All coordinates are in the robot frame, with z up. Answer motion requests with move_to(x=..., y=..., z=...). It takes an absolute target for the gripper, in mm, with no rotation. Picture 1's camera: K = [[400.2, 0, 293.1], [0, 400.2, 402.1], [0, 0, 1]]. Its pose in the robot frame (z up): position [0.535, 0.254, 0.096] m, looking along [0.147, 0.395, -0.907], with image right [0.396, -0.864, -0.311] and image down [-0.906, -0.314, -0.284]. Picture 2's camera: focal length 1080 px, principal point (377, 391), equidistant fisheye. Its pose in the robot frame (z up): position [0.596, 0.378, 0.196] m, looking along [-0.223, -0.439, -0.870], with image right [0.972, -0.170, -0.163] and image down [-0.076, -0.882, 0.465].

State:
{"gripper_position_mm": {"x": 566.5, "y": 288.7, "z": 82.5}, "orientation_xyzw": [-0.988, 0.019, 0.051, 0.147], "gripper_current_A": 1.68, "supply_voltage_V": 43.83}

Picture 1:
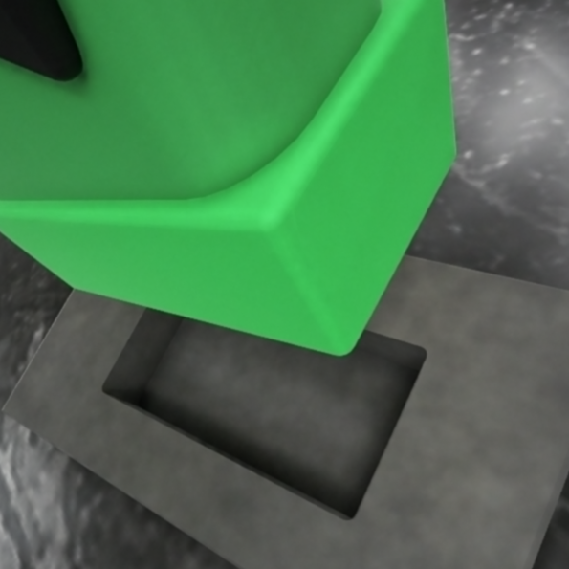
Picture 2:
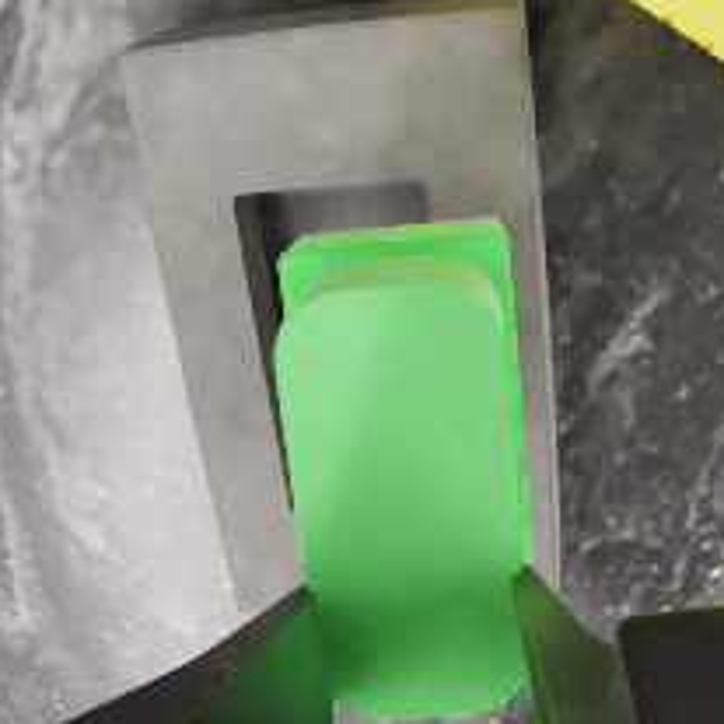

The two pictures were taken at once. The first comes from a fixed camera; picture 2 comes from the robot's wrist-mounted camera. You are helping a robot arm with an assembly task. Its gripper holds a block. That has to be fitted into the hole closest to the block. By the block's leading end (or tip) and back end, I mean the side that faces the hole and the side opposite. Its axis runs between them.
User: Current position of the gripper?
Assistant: {"x": 566.5, "y": 288.7, "z": 82.5}

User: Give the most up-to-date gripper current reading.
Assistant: 1.68 A

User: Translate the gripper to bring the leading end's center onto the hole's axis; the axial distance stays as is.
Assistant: move_to(x=551.1, y=289.3, z=82.5)

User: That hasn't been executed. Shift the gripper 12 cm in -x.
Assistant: move_to(x=446.5, y=288.7, z=82.5)
